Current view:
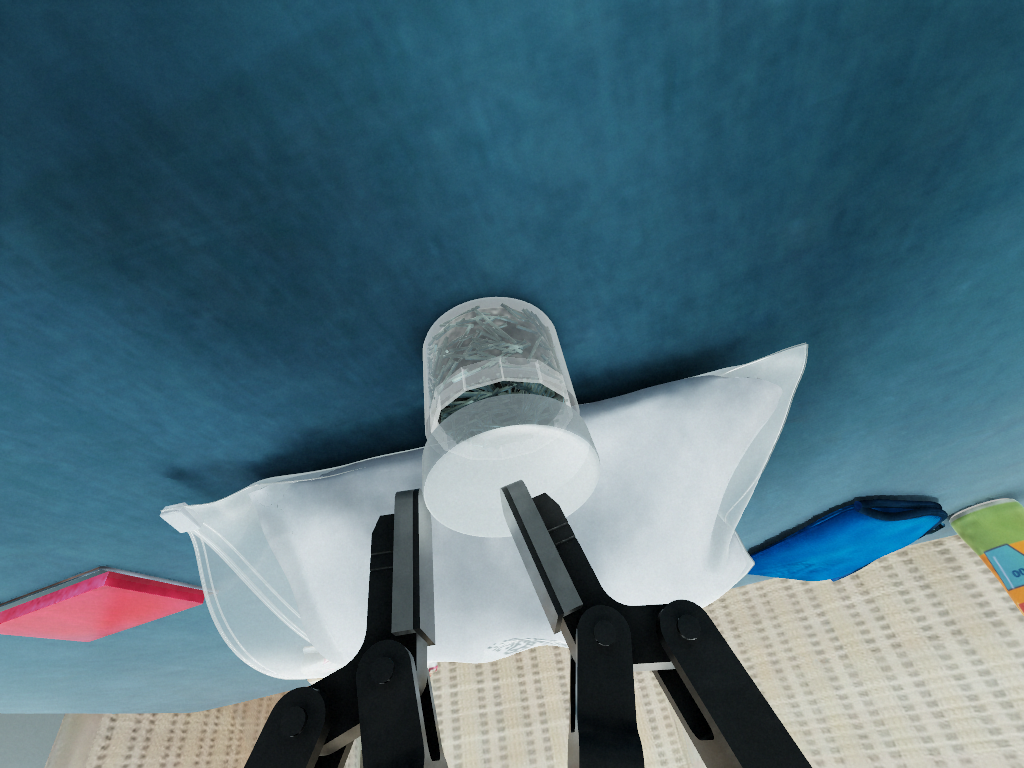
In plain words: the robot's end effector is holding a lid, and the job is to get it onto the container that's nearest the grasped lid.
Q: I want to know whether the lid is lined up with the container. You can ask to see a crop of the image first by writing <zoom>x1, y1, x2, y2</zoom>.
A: <zoom>390, 280, 680, 570</zoom>
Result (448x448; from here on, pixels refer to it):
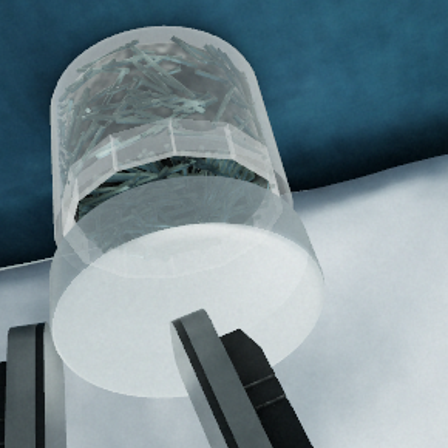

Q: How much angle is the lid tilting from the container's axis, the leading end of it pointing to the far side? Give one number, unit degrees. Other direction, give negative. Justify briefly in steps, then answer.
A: If it were straight, the lid would be seen about 60° from end-on
It's seen about 50° from end-on
Its tail end leans 60 - 50 = 10° to the near side, so its leading end points to the far side
Answer: +10

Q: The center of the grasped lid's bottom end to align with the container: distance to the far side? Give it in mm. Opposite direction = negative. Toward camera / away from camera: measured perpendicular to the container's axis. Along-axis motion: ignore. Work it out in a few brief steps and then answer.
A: Leading end at (182, 274), container at (174, 222)
Gap along the axis ≈ 11.8 mm
Pushed straight on, it lands at (174, 227)
Its miss has a component of 4.7 px to the far side
Scale that way ≈ 2.56 px/mm
Offset = 4.7 / 2.56 = 1.8 mm
Answer: -1.8

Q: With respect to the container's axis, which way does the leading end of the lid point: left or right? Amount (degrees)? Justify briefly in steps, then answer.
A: Leading end at (182, 274)
10 mm back along its center line: (190, 312)
If it were straight, that would be at (189, 317)
The difference has a component of 1.5 px right
At about 5.07 px/mm, that's 1.5 / 5.07 = 0.3 mm
Its tail end leans asin(0.3 / 10) = 2° that way, so its leading end points left
Answer: Left, 2°
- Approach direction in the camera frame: [-0.15, -0.77, 0.62]
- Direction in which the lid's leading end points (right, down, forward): [-0.16, -0.64, 0.75]
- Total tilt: 11°
